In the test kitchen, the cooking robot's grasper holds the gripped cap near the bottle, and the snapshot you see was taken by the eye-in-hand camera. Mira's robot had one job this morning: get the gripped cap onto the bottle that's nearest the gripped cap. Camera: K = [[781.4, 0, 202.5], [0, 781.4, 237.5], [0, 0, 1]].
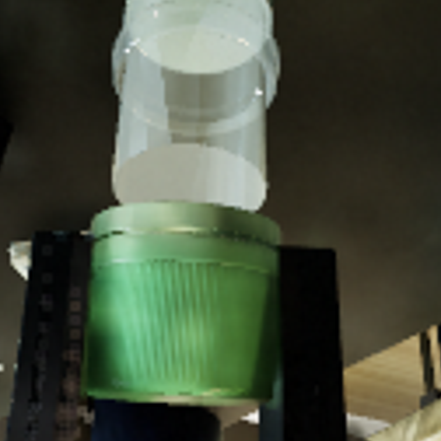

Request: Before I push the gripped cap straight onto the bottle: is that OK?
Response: Not yet. Tilt the gripped cap's back end 16° nearer to the camera, pivoting on its leading end. Shift the gripped cap 1 mm nearer to the camera. Then guide it straight on.
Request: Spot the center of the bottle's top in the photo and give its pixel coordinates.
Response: [189, 191]
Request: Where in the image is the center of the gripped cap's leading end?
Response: [186, 227]
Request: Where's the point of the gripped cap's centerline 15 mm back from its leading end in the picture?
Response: [181, 339]
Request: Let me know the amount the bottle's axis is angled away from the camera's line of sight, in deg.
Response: 56°
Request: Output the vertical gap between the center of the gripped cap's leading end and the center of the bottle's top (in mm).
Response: 5 mm
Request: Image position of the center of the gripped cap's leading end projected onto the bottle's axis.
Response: [188, 222]
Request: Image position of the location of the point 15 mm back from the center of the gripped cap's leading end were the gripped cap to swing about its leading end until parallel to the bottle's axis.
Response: [181, 330]
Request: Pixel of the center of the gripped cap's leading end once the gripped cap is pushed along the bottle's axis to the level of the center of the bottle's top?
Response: [188, 196]
